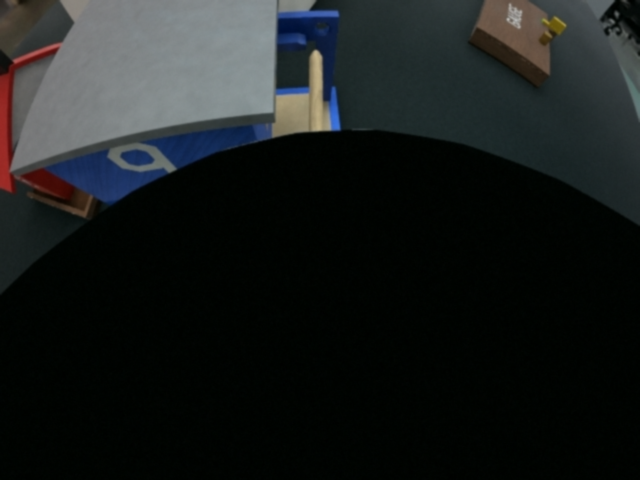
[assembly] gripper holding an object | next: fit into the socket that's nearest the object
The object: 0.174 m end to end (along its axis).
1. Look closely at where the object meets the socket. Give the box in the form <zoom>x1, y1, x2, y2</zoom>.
<zoom>260, 0, 360, 100</zoom>
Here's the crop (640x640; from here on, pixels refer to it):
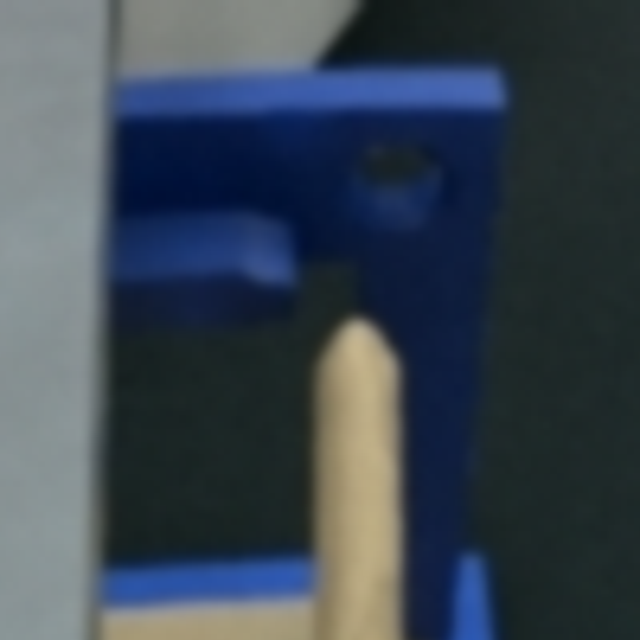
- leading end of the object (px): [357, 329]
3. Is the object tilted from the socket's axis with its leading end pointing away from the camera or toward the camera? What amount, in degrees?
10.3 degrees toward
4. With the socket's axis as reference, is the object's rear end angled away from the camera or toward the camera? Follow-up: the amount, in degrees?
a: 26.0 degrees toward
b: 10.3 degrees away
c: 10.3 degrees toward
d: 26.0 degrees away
b
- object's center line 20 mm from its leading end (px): [357, 488]
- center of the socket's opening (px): [397, 187]
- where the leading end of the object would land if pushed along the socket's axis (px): [346, 201]
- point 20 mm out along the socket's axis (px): [411, 302]
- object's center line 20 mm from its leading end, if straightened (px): [369, 465]
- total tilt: 11.1 degrees
